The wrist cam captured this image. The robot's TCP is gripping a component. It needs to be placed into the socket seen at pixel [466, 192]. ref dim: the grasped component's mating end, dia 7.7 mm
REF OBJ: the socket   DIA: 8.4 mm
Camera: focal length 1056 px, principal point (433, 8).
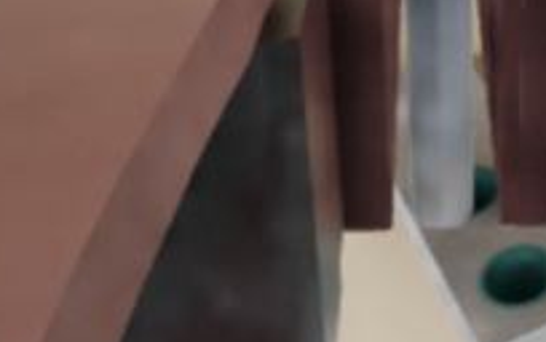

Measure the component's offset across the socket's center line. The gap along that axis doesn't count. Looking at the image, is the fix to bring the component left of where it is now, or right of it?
The fix is to bring it right.

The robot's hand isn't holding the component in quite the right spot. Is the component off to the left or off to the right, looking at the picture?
It's off to the left.

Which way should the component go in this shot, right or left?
It should go right.

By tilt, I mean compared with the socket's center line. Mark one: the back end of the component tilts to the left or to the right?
right

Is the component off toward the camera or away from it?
toward

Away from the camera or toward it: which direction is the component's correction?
Away from the camera.

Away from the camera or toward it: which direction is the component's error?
Toward the camera.

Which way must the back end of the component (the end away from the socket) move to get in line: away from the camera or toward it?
Toward it
